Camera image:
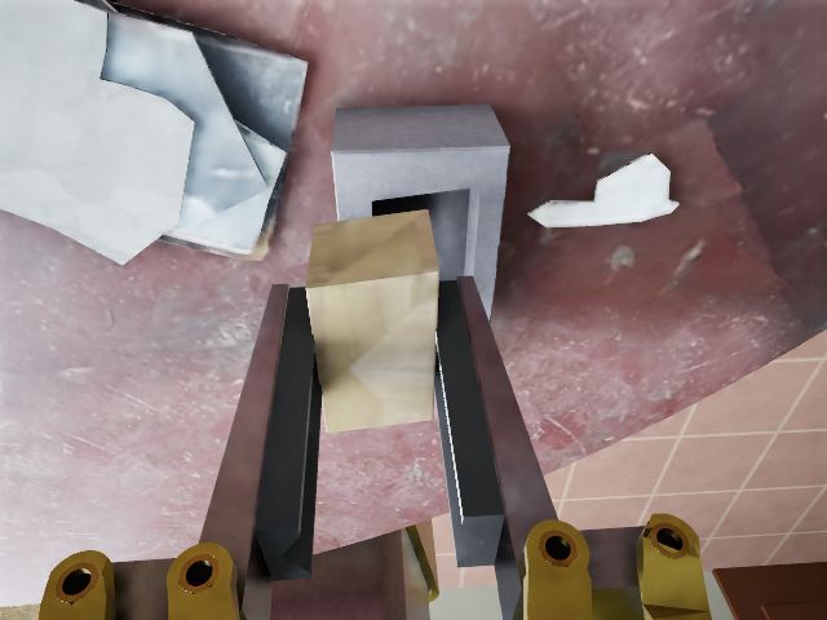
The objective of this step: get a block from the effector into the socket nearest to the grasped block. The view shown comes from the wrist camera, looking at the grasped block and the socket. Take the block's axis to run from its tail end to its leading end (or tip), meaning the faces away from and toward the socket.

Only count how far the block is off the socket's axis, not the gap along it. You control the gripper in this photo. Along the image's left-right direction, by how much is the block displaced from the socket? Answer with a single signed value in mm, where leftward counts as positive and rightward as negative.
+15.6 mm
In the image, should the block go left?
No
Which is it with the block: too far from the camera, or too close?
Too close to the camera, 3.6 mm.
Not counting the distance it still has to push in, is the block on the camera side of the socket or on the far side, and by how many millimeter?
On the camera side, 3.6 mm.
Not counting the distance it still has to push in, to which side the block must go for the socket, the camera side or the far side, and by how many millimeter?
To the far side, 3.6 mm.
